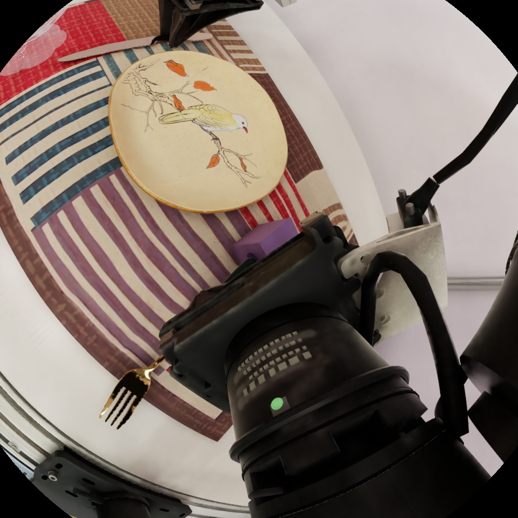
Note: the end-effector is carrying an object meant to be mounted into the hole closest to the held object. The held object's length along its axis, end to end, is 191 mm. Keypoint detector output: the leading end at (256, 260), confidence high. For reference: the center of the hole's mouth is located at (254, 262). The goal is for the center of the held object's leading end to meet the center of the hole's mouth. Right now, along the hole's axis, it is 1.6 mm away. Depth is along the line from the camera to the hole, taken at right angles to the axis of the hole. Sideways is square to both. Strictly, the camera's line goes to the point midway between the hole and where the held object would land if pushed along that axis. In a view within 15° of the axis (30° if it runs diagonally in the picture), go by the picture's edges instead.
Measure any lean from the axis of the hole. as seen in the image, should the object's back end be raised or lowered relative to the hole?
it should be raised.
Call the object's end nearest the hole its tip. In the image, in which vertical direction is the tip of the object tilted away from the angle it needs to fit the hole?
Up
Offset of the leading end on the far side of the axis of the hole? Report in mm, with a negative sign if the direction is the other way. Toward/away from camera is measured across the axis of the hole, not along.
-7
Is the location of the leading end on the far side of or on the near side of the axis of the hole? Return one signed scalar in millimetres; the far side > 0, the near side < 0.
-7
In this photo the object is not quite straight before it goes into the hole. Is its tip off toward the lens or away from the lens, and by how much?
Toward the lens, 3°
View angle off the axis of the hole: 60 deg
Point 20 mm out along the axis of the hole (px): (240, 274)
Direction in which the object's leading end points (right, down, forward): [0.61, -0.64, 0.46]
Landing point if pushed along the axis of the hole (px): (257, 259)
